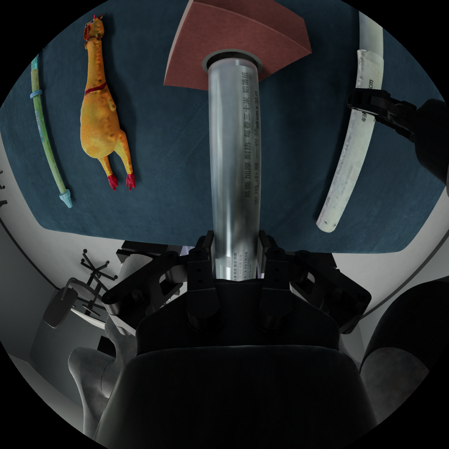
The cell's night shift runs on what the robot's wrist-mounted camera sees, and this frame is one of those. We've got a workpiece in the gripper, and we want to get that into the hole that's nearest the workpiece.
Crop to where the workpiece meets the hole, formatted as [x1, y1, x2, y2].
[100, 0, 350, 250]
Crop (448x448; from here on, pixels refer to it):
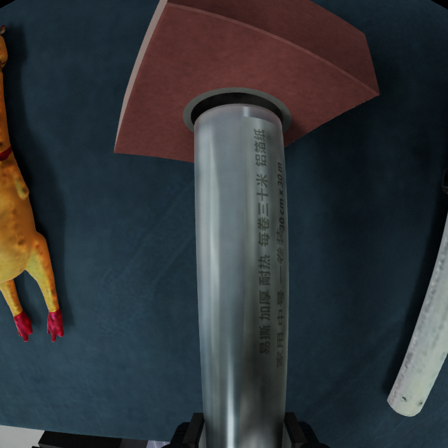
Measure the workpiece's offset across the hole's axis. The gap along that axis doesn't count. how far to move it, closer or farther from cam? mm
farther, 2.6 mm
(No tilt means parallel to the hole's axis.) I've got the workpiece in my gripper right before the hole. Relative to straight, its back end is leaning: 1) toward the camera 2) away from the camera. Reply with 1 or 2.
2
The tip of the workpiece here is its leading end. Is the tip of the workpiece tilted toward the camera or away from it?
toward
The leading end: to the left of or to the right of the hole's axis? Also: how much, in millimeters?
0.3 mm right
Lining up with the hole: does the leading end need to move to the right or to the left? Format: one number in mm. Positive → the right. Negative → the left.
-0.3
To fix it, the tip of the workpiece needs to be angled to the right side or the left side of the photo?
It needs to be angled to the right side.
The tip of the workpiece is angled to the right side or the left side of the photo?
It is angled to the left side.
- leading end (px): x=237, y=122
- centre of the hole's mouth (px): x=237, y=119
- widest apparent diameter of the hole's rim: 93 px
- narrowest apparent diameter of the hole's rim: 48 px
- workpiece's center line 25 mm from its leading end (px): x=239, y=168
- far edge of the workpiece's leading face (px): x=236, y=139
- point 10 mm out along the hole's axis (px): x=236, y=135
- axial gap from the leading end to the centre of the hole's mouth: 3.9 mm
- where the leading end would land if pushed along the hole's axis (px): x=237, y=116
